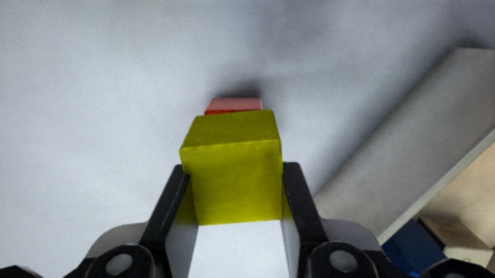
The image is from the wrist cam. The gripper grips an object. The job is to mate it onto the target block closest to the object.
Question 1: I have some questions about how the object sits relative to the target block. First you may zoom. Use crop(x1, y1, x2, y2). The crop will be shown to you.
crop(150, 40, 310, 200)
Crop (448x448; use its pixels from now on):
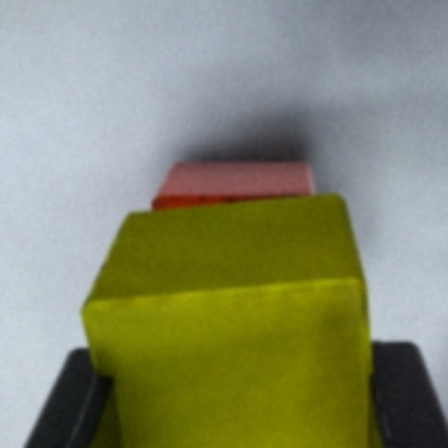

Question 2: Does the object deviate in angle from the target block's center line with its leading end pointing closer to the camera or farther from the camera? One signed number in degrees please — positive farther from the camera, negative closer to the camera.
-5

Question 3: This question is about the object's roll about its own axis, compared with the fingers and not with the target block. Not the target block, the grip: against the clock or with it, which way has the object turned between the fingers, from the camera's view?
against

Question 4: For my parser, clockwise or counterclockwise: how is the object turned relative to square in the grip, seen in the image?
counterclockwise

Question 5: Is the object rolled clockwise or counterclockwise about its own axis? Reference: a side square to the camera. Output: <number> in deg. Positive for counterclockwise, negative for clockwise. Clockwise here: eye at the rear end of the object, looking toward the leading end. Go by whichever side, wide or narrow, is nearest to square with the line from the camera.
+10

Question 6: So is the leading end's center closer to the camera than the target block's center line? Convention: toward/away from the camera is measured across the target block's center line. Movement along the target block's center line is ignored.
yes

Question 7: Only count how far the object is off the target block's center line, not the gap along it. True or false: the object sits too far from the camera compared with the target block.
False

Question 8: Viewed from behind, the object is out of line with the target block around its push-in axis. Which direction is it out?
Counterclockwise
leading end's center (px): [246, 298]
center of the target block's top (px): [234, 274]
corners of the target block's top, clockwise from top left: [148, 195], [318, 195], [315, 348], [157, 348]
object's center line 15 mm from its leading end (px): [242, 353]
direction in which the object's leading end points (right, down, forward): [0.00, -0.43, 0.90]
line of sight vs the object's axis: 27°
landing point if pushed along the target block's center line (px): [252, 236]
